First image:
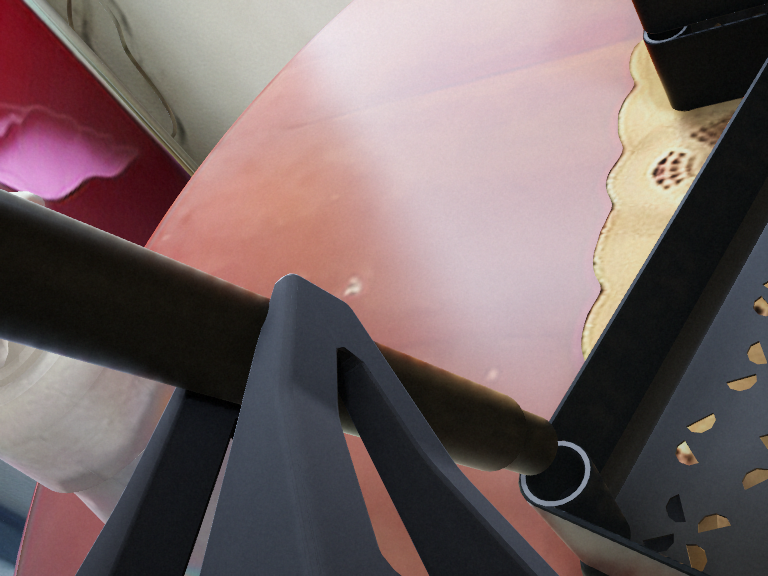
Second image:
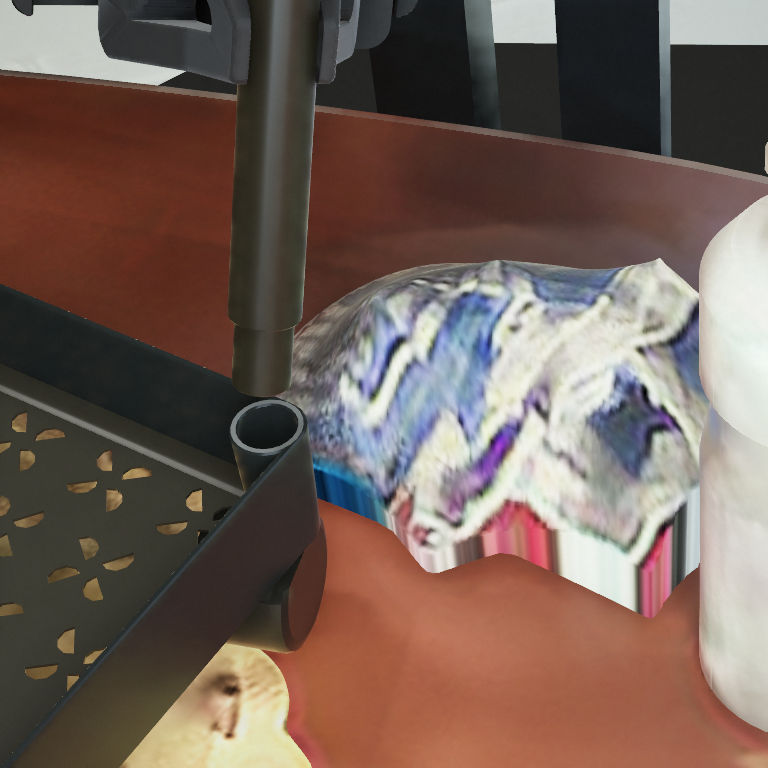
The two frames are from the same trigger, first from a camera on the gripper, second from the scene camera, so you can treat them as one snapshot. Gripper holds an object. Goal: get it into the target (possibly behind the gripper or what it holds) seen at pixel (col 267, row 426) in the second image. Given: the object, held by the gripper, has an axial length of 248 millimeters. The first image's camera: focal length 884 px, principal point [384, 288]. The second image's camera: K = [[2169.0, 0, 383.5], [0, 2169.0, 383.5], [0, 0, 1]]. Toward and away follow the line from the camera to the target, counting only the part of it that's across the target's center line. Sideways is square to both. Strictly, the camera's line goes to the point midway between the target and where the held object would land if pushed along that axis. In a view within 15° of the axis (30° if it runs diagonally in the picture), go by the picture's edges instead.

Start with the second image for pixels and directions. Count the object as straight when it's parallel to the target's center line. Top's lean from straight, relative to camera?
16.9° away from the camera.

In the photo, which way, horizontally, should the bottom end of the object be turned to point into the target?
Right

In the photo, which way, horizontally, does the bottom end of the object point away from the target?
Left
